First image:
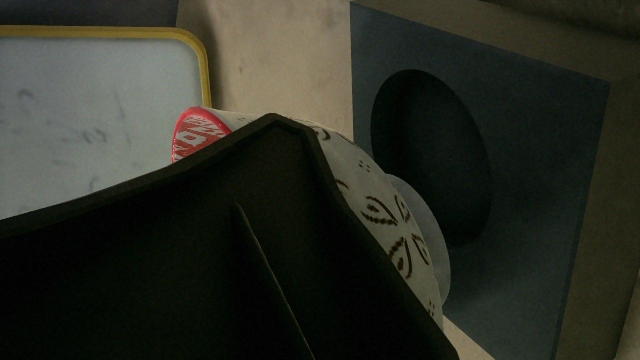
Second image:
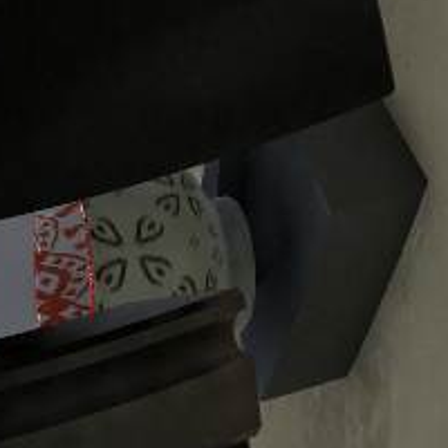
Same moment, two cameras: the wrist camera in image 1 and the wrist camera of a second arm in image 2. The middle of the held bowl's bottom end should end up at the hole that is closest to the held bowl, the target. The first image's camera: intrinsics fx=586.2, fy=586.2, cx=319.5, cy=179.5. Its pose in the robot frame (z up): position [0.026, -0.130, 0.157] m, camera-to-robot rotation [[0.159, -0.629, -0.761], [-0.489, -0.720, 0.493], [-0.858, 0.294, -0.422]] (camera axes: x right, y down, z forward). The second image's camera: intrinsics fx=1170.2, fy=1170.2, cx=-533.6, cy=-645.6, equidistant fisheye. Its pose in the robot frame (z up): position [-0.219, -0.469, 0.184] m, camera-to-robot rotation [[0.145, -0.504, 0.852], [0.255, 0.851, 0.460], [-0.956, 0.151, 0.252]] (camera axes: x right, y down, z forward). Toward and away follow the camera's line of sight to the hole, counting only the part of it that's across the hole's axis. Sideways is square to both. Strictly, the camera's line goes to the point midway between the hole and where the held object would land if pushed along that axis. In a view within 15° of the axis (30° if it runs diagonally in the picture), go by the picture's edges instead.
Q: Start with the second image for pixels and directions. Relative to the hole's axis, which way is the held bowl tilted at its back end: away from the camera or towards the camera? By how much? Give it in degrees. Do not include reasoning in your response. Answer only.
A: 1° away

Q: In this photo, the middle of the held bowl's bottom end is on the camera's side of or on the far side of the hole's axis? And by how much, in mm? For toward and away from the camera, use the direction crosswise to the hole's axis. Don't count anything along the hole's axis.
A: 18.7 mm to the camera's side

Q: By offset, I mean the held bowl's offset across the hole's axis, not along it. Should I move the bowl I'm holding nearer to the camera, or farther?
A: I should move it farther.

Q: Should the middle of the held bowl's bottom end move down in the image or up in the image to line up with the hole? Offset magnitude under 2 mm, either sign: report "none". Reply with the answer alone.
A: Up

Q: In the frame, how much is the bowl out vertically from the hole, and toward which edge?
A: 17.6 mm, toward the bottom edge

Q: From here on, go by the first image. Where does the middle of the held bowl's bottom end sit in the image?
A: (403, 242)

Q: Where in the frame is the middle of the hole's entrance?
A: (423, 161)

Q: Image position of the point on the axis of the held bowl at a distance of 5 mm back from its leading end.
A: (391, 247)

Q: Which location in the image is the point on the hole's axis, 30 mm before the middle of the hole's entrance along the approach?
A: (346, 189)

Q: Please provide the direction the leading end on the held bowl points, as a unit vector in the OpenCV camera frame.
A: [0.86, -0.28, 0.42]

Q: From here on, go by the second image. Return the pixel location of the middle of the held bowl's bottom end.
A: (234, 264)

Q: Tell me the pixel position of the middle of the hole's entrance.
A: (243, 211)

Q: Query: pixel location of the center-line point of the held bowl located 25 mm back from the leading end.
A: (160, 281)

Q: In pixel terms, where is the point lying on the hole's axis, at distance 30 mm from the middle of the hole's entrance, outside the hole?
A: (161, 231)

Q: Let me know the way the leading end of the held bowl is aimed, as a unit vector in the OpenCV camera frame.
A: [0.95, -0.16, -0.26]

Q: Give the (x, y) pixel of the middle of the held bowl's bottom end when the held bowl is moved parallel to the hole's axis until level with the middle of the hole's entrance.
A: (265, 255)

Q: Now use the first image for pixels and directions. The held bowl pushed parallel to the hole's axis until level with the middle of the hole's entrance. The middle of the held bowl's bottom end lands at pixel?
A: (429, 231)

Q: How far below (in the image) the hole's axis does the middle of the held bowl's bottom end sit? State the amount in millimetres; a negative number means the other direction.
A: 22.3

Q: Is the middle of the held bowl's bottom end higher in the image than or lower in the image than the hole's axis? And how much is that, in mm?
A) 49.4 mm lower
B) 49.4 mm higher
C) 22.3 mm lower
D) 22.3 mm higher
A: C
